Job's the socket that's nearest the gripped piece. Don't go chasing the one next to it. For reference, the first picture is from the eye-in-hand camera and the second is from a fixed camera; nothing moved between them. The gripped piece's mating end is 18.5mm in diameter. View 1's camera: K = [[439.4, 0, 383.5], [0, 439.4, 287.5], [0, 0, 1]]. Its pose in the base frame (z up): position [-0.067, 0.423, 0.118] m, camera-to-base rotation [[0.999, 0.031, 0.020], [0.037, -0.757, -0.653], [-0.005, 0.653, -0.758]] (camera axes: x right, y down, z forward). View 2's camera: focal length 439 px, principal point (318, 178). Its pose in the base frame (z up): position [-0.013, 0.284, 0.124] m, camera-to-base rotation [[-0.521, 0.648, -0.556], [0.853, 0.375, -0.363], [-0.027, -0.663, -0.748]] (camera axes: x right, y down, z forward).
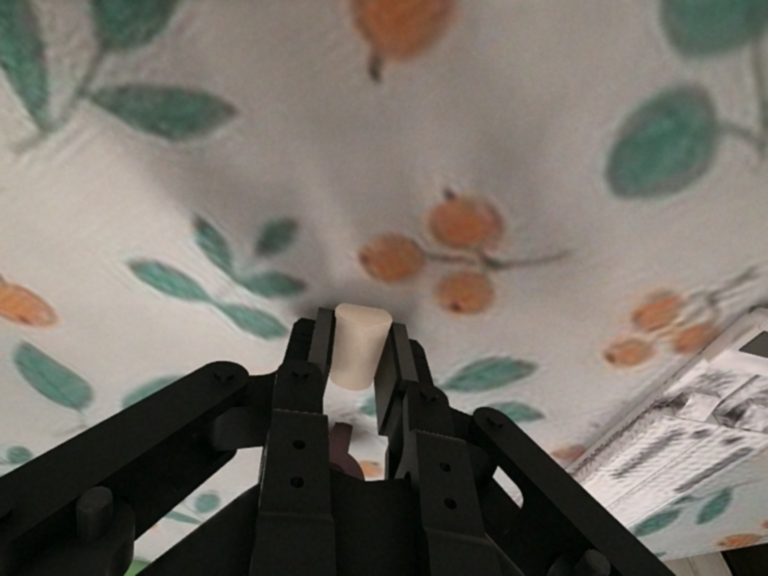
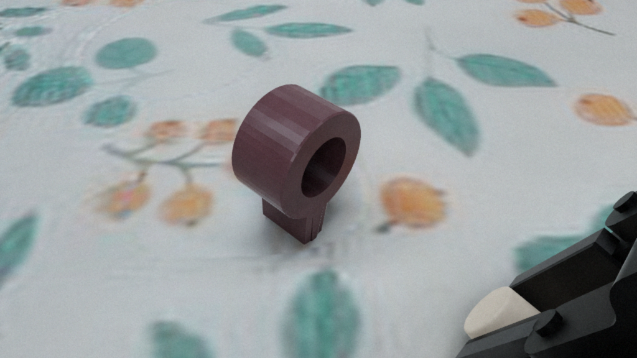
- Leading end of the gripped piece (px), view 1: (350, 379)
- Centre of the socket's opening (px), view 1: (325, 483)
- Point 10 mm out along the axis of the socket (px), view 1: (328, 472)
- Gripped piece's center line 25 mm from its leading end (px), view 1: (363, 317)
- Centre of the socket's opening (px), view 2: (324, 168)
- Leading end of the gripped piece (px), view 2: (485, 308)
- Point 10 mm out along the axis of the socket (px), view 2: (351, 184)
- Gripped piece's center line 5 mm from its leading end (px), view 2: (501, 322)
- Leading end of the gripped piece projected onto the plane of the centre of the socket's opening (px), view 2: (323, 199)
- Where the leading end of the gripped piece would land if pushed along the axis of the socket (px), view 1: (331, 453)

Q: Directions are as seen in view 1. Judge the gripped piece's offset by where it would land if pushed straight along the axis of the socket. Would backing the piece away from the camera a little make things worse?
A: Yes

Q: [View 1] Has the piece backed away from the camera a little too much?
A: Yes

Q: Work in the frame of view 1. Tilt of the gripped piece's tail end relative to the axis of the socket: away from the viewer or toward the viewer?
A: Away

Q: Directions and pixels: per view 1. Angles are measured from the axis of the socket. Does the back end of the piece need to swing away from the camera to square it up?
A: No

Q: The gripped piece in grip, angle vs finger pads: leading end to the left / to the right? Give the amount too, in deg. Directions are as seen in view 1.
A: Right, 2.7°

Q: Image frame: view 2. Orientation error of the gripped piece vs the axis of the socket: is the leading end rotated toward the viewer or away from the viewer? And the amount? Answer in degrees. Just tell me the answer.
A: Toward, 18.7°

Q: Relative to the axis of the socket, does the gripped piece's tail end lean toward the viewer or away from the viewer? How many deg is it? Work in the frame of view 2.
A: Away, 18.7°
